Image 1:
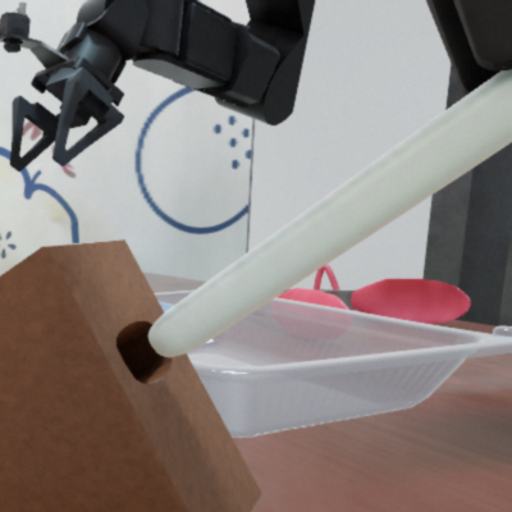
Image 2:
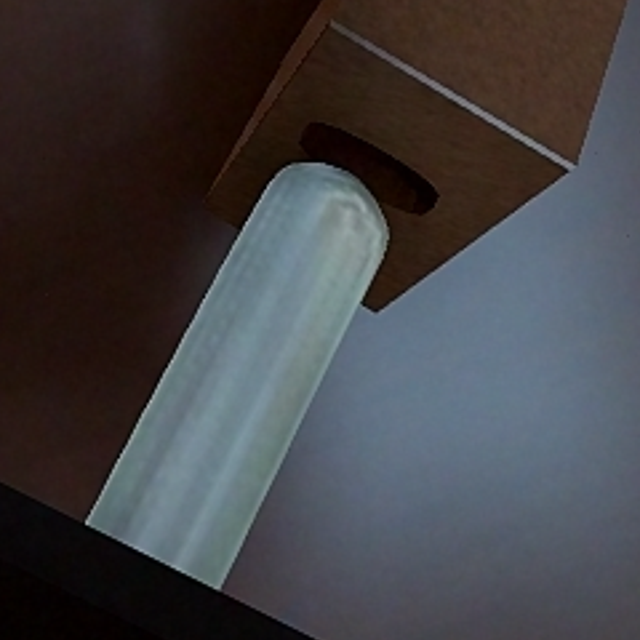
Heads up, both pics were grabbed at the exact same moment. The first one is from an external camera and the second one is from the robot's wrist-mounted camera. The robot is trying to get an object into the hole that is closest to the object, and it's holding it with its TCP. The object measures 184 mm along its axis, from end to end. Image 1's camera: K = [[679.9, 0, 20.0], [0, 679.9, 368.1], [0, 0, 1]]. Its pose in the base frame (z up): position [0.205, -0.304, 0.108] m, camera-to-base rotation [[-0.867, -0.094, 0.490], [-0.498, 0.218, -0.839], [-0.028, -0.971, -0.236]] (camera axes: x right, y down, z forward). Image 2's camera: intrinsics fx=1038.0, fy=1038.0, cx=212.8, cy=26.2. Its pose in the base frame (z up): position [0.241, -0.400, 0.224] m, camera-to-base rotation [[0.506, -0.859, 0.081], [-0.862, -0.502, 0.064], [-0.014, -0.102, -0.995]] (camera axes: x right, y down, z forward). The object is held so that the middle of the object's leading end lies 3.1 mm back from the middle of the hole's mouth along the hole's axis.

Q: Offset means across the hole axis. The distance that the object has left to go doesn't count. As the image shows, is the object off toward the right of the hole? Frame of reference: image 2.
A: No
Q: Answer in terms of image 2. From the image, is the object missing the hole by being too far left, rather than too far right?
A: Yes
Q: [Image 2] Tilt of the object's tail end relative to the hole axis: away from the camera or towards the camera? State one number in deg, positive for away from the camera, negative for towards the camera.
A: -6.9
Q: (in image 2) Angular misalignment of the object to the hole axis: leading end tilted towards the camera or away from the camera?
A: Away
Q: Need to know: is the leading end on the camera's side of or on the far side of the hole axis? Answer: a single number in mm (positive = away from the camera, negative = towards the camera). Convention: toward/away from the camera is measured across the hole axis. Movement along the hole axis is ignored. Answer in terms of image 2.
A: -0.1
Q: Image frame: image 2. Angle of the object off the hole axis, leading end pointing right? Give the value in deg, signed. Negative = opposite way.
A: +1.8
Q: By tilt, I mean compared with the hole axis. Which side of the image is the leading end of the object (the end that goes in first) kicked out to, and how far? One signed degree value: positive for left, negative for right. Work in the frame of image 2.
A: -1.8°
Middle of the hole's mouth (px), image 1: (145, 351)
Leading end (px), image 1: (157, 346)
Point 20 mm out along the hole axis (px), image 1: (246, 298)
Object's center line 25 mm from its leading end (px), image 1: (280, 260)
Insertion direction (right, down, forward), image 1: [-0.73, 0.42, 0.54]
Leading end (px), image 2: (346, 180)
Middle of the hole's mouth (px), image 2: (367, 169)
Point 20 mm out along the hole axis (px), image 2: (310, 291)
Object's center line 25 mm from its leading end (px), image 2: (269, 325)
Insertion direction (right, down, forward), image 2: [0.44, -0.68, 0.58]
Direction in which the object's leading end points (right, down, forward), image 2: [0.45, -0.59, 0.67]
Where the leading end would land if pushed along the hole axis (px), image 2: (354, 162)
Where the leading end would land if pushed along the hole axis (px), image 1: (142, 354)
